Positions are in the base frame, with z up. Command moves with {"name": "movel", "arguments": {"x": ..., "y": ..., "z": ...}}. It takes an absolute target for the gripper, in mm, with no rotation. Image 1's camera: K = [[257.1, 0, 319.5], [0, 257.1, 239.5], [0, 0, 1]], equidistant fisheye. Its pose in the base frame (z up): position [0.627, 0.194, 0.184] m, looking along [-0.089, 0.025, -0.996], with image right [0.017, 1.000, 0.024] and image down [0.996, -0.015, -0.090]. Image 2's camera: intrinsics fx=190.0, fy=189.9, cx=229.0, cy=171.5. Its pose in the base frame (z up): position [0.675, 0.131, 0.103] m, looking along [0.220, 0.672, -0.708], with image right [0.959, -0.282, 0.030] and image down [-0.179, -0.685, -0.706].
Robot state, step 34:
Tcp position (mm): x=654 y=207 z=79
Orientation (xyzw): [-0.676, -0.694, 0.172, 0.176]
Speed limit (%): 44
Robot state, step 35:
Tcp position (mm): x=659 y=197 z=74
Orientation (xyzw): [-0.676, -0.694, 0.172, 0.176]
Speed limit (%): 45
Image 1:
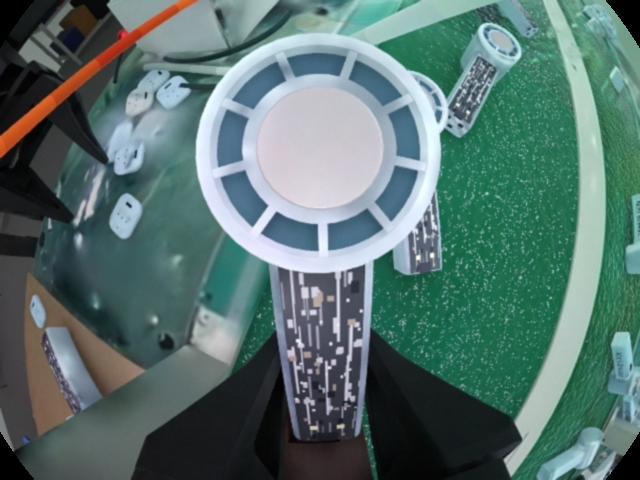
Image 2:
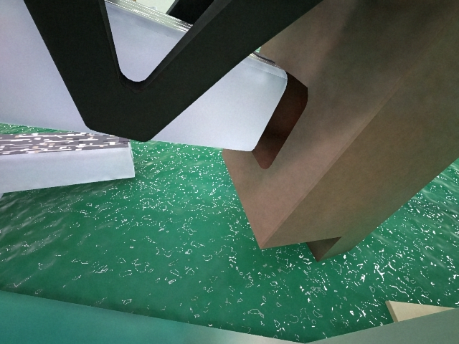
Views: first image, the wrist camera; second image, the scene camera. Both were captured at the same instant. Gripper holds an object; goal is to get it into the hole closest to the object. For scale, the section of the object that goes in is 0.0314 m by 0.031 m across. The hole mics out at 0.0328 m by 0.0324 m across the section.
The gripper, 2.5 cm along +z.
{"name": "movel", "arguments": {"x": 659, "y": 197, "z": 99}}
